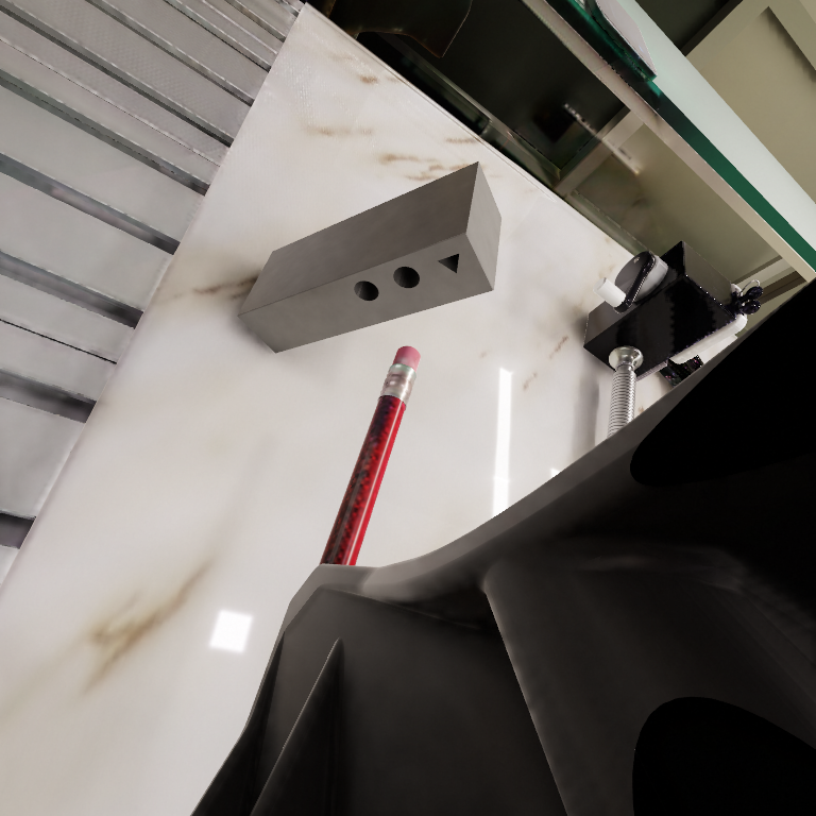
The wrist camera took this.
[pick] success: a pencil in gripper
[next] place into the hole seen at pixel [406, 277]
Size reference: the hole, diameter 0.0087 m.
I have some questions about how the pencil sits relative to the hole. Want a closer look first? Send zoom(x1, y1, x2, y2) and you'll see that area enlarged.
zoom(340, 230, 580, 470)
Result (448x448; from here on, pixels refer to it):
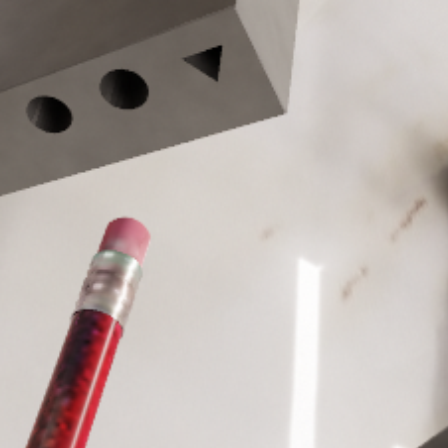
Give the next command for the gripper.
Tilt the pencil's tail end 4° to the right, pivoting on its leading end. Shift the pencil 6.6 mm to the left. Then slide it straight in.
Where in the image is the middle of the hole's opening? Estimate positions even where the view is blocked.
(124, 89)
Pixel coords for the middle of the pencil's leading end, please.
(129, 229)
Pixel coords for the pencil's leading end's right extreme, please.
(151, 236)
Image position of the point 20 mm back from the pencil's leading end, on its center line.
(95, 329)
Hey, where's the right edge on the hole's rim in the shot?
(148, 96)
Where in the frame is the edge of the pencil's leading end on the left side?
(107, 222)
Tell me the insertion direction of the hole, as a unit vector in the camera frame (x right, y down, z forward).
[0.18, -0.81, 0.56]
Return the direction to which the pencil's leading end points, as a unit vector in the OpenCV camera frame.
[0.25, -0.79, 0.57]
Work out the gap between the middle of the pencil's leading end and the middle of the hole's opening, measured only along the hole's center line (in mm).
30.7
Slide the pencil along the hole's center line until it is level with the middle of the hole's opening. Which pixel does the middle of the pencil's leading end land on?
(160, 101)
